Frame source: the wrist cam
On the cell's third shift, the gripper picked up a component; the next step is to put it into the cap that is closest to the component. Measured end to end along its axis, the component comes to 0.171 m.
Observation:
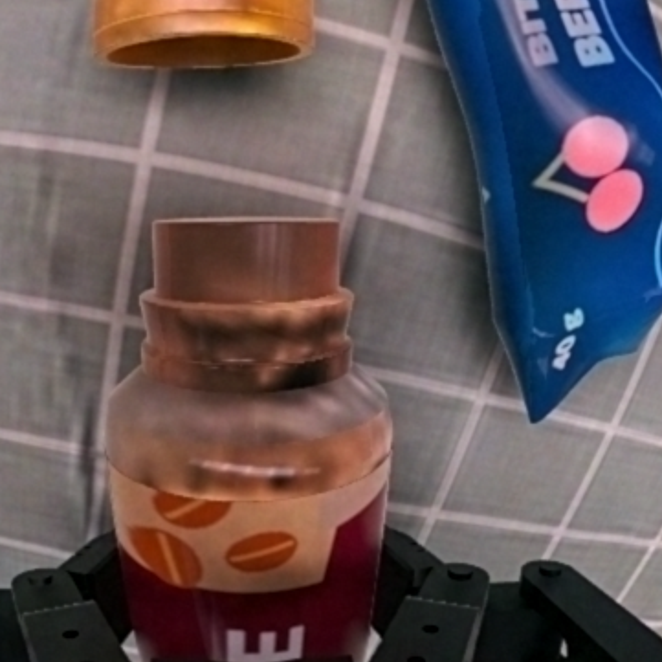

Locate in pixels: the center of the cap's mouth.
[203, 53]
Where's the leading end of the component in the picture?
[246, 218]
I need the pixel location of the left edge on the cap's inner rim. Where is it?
[107, 60]
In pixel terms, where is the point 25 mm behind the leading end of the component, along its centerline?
[247, 356]
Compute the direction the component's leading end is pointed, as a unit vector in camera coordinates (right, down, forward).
[0.01, -0.94, -0.33]
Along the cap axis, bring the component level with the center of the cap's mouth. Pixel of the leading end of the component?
[244, 50]
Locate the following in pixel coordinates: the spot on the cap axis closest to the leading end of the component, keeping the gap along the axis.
[207, 218]
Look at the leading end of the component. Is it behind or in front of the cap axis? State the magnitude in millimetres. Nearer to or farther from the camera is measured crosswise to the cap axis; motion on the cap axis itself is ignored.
2 mm in front
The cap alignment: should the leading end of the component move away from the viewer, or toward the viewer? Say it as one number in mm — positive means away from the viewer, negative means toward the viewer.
2
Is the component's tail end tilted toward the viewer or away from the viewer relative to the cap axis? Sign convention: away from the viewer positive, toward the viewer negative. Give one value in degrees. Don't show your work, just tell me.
-5.4
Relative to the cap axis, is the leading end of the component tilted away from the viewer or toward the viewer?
away
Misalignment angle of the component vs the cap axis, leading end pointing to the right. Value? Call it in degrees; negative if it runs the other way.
1.1
